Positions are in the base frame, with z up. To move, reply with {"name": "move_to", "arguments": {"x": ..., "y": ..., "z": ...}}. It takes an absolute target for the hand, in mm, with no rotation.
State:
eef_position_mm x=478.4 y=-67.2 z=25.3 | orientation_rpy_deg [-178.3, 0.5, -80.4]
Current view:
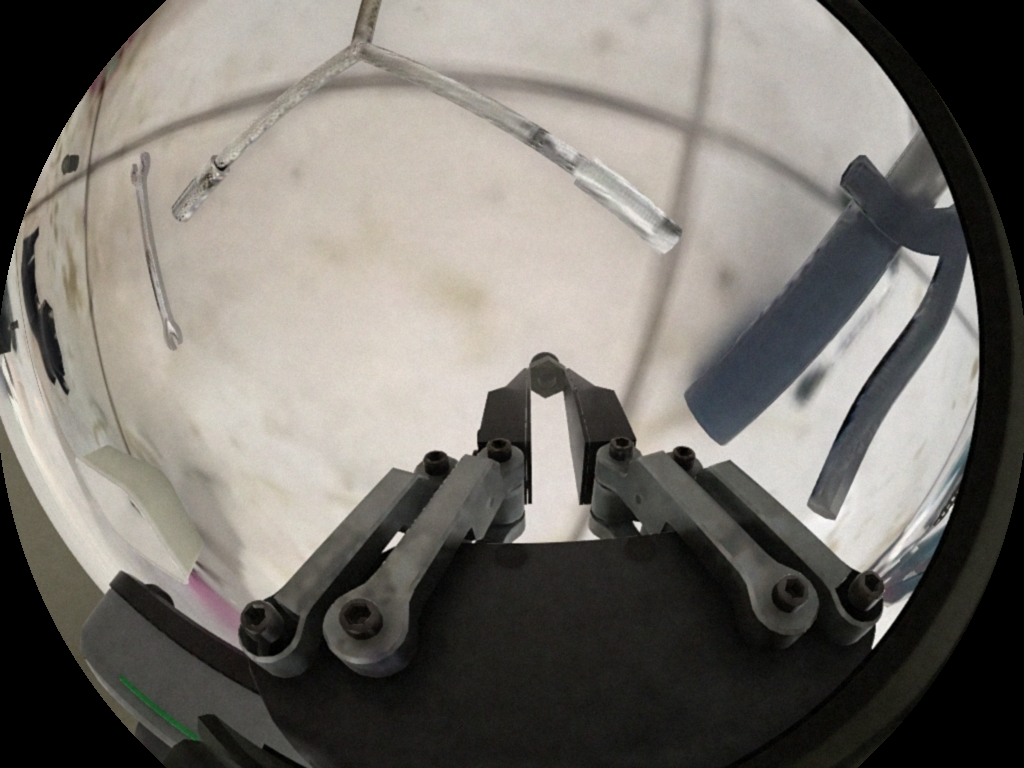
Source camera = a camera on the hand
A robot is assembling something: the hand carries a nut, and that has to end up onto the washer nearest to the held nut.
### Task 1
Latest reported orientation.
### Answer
[-178.3, 0.5, -80.4]
